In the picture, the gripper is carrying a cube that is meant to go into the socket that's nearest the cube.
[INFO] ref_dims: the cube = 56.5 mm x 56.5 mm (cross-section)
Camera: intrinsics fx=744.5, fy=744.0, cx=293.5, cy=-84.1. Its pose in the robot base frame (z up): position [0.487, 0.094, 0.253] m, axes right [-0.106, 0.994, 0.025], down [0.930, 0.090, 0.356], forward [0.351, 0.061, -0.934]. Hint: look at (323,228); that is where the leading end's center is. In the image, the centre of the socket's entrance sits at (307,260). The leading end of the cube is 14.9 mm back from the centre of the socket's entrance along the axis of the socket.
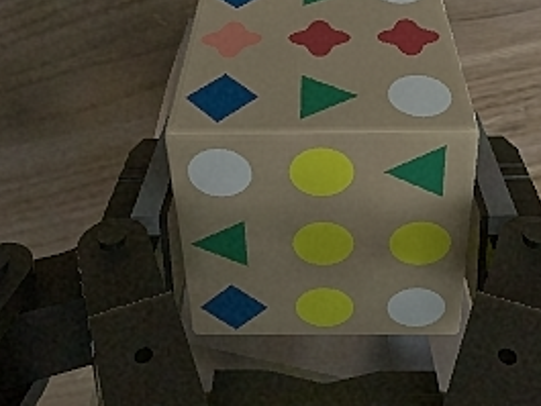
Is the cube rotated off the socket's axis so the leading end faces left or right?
right
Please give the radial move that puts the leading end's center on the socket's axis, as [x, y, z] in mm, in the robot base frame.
[0.2, 1.0, -4.0]
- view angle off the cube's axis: 41°
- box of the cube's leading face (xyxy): [192, 144, 459, 337]
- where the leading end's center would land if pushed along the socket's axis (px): (304,272)
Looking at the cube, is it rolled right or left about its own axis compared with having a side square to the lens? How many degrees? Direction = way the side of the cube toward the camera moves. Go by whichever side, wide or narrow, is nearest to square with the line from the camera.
0°
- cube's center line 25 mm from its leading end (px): (322,150)
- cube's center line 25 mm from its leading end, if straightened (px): (359,147)
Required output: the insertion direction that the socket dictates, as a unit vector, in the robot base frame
[0.98, -0.22, 0.00]
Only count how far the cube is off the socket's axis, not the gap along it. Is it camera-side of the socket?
Yes.
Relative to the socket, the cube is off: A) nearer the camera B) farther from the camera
A
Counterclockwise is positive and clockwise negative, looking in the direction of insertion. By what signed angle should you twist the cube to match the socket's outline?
+2°
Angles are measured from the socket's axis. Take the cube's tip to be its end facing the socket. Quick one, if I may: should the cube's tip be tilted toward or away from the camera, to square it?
Toward
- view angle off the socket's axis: 48°
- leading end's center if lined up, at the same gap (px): (326,217)
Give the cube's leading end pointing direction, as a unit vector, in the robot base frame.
[0.99, 0.14, -0.09]
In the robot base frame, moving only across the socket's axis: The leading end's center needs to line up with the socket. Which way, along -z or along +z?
-z
